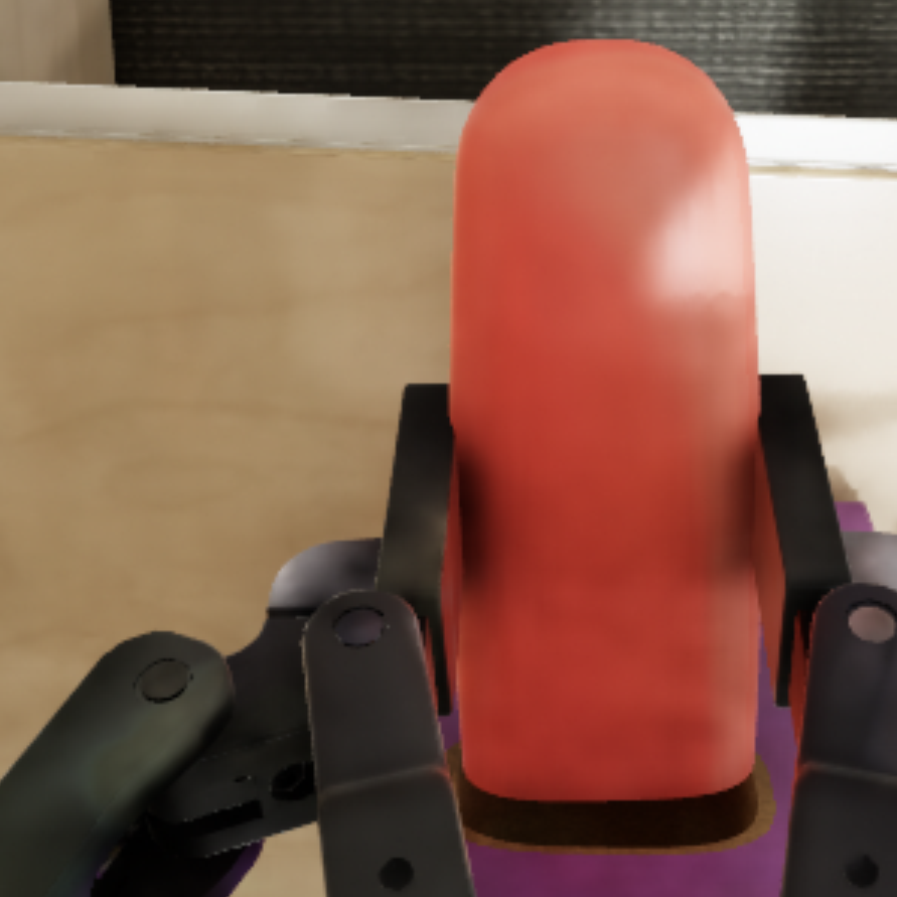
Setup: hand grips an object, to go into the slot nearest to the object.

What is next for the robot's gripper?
Tilt the object's back end 3° right, pivoting on its leading end. Shift the object 4.3 mm toward the camera. Then slide it straight in.
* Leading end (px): (607, 748)
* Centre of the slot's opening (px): (605, 786)
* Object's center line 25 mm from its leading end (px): (606, 614)
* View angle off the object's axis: 43°
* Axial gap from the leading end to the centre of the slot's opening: 3.0 mm
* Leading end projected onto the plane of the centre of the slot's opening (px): (607, 764)
